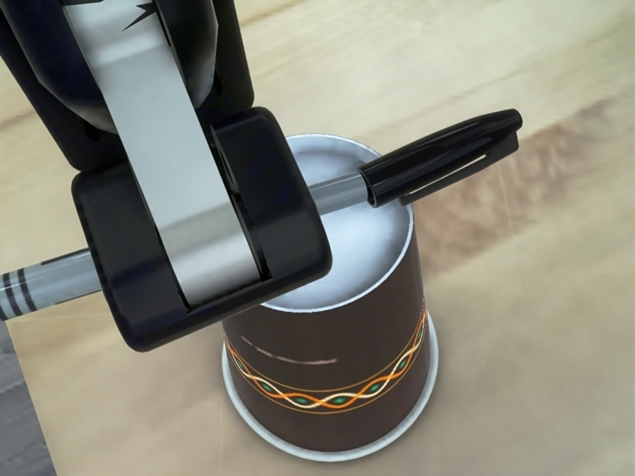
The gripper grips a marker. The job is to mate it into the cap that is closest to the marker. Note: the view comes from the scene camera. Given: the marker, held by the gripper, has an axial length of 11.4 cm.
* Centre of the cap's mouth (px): [365, 188]
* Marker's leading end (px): [360, 186]
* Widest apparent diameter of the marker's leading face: 32 px
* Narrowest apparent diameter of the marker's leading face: 10 px
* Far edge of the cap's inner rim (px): [361, 190]
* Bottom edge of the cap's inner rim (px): [373, 205]
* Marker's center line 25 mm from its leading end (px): [277, 212]
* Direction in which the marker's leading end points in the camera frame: [0.92, -0.30, 0.24]
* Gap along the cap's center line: 0.0019 m
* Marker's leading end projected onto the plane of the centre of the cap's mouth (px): [366, 183]
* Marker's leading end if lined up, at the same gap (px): [360, 191]
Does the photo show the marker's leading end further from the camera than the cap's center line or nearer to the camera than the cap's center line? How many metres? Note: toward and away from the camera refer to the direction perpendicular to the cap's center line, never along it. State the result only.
0.0030 m nearer
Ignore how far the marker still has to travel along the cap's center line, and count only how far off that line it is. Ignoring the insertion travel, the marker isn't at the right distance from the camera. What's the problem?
It's too close to the camera.
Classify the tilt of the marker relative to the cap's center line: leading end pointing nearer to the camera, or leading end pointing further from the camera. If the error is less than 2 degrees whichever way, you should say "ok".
Further
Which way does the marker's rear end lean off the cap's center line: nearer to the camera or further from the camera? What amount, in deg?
4 degrees nearer
